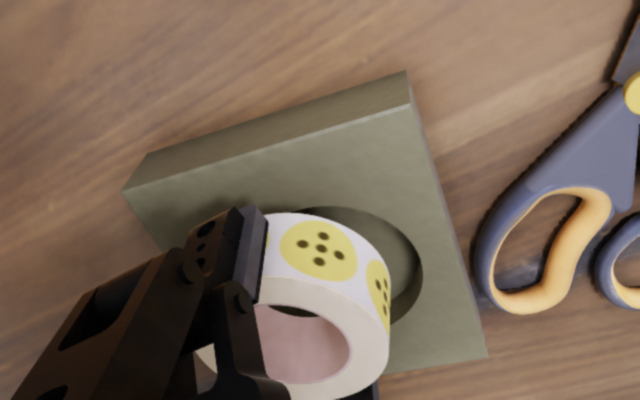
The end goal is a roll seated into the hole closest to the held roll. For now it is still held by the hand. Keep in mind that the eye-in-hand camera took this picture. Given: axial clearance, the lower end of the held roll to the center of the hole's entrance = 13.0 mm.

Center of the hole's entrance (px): (333, 277)
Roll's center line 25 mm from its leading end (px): (287, 340)
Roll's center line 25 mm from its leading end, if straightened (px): (290, 336)
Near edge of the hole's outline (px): (344, 207)
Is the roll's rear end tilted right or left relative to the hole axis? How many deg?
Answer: Left, 1 degree
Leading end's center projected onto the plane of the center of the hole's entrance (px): (303, 256)
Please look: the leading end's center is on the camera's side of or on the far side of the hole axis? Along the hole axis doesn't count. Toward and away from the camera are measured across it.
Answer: Camera's side
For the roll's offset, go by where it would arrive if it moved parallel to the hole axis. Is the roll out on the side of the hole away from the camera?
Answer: No
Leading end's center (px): (299, 281)
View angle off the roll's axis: 48 degrees
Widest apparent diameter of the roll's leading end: 181 px
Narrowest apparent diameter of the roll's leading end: 122 px
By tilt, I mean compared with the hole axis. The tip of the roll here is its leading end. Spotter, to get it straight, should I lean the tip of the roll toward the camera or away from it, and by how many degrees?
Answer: Away from the camera, 4°
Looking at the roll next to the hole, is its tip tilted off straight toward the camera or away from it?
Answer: Its tip is tilted off toward the camera.
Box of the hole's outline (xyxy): [246, 206, 423, 337]
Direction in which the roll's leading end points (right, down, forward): [0.12, -0.62, 0.77]
